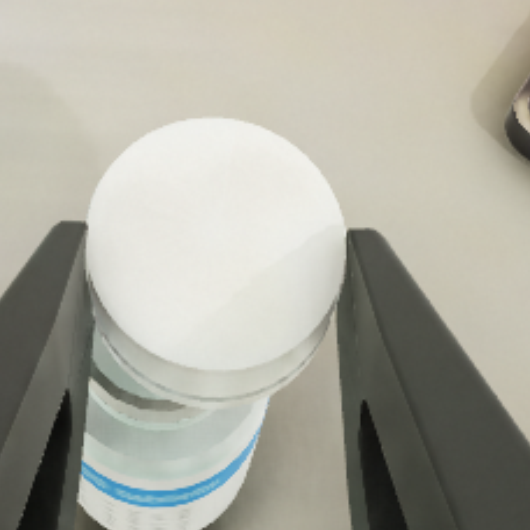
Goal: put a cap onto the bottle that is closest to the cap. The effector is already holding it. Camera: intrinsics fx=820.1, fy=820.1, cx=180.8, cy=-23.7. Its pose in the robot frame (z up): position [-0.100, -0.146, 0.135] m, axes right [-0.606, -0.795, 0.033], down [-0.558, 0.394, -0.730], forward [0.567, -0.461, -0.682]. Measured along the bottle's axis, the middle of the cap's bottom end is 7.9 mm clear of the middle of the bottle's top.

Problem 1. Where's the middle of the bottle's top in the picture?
(162, 315)

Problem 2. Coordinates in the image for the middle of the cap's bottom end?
(210, 273)

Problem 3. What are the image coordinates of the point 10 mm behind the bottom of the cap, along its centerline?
(214, 238)

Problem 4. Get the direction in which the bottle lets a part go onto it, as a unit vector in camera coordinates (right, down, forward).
[-0.03, 0.73, 0.68]

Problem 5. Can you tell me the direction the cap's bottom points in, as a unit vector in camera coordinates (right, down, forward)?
[-0.01, 0.64, 0.77]

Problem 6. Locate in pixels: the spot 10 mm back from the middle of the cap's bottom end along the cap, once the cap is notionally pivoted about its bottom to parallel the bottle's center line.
(216, 227)

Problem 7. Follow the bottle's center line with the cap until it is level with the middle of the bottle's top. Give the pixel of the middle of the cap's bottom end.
(207, 306)

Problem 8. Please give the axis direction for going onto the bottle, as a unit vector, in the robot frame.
[0.00, 0.00, -1.00]

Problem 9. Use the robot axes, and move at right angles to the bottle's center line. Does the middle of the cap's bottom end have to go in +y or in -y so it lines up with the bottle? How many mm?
+y, 5.0 mm

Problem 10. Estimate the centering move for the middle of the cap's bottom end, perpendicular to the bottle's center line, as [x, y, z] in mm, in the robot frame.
[2.2, 5.0, 0.0]

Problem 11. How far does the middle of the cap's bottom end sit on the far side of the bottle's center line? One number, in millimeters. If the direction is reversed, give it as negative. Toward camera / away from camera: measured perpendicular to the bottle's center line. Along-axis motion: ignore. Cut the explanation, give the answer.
1.7

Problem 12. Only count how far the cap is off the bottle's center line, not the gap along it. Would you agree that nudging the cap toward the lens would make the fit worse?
No

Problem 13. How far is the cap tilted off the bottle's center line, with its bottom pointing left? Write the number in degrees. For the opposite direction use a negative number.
-1

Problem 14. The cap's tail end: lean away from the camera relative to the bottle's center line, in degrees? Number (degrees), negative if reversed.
-7

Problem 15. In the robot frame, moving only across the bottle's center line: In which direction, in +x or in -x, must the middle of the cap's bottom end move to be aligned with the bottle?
+x
